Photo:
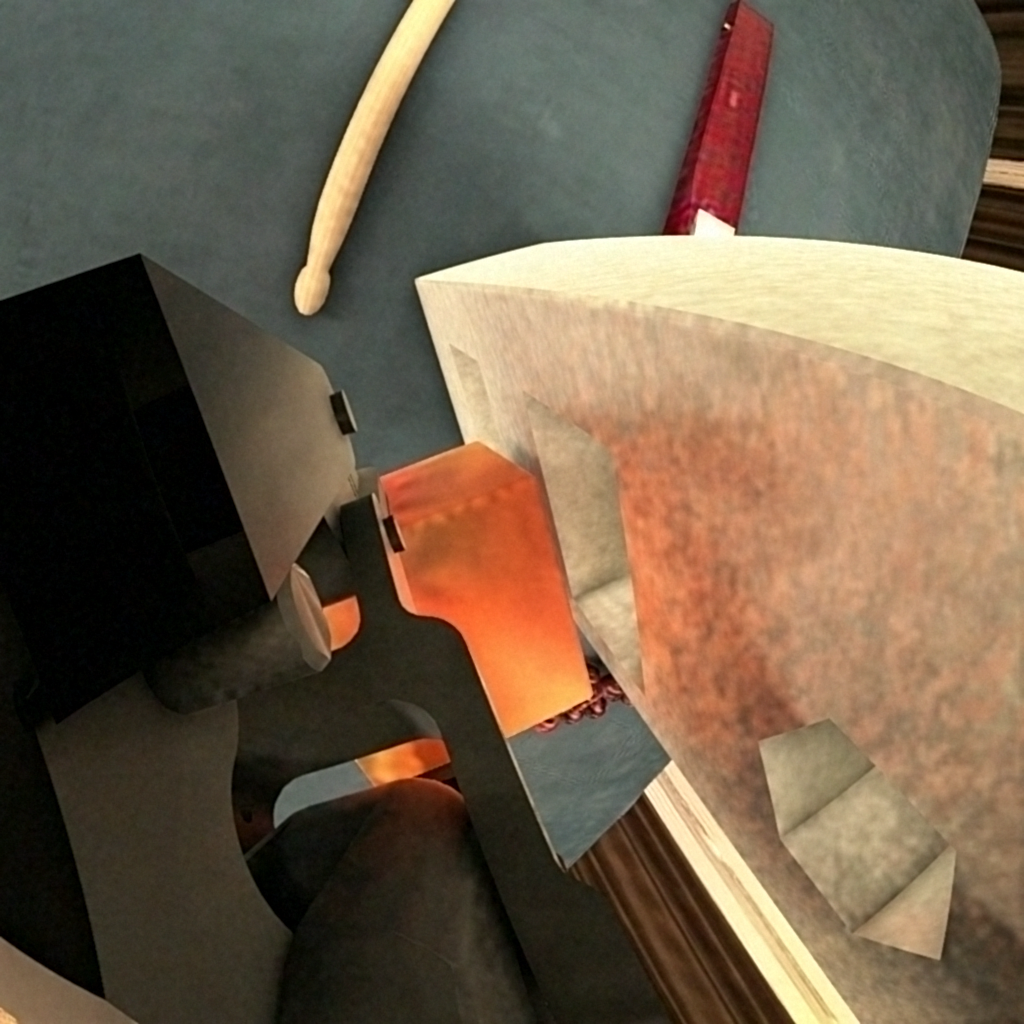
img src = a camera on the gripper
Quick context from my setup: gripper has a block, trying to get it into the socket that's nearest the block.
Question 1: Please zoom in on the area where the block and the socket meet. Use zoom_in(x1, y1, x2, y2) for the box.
zoom_in(210, 240, 800, 830)
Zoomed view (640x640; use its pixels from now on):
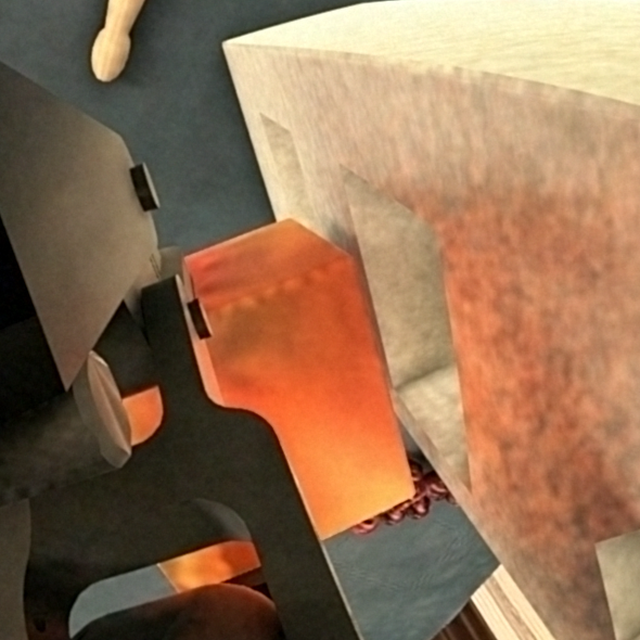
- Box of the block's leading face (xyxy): [291, 215, 420, 494]
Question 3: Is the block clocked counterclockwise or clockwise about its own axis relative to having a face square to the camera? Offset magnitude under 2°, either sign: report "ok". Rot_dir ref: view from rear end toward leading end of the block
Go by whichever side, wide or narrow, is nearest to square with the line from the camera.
Clockwise
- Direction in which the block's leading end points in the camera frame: [0.90, -0.38, 0.24]
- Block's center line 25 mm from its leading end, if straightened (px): (248, 398)
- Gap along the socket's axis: 8.8 mm
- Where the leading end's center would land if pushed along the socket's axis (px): (392, 338)
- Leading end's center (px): (355, 354)
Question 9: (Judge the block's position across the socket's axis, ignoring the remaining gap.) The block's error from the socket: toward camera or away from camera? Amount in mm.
Away from camera, 15.0 mm.
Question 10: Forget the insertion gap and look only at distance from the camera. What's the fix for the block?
Move it toward the camera.
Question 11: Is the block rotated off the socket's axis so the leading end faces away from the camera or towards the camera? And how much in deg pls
Away, 4.5°
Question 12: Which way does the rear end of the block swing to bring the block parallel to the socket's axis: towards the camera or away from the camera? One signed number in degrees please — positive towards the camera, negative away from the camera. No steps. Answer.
-4.5
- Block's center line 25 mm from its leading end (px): (249, 401)
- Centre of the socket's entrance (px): (408, 332)
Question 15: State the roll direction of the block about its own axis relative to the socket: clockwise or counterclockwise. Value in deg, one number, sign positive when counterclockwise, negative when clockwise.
+6.7
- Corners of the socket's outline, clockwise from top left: (338, 161), (435, 227), (472, 497), (393, 388)
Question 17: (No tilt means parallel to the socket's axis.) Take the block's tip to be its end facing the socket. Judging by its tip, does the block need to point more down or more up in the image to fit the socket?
down
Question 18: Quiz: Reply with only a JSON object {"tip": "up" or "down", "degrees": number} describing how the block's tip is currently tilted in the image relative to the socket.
{"tip": "up", "degrees": 1.6}
